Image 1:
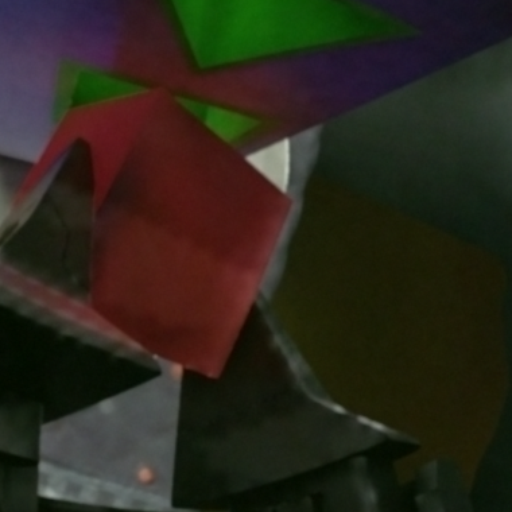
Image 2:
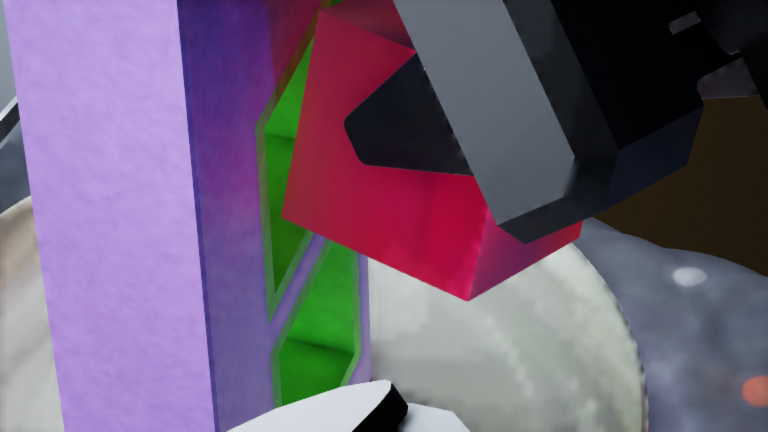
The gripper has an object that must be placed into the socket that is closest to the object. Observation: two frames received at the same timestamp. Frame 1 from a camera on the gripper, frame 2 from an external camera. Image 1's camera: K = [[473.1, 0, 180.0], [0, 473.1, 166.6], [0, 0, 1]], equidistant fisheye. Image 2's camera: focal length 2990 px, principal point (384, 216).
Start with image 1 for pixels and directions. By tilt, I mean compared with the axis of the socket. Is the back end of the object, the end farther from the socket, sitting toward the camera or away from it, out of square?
Toward the camera
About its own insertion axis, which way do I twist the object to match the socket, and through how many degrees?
Counterclockwise, through 22 degrees.
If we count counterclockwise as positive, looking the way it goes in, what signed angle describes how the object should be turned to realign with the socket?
22°
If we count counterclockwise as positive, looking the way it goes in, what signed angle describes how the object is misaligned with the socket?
-22°
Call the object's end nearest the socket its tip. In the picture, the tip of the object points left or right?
right
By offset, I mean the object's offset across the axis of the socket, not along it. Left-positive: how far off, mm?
-8 mm
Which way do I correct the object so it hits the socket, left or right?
left
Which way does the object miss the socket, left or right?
right
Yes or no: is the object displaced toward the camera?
Yes
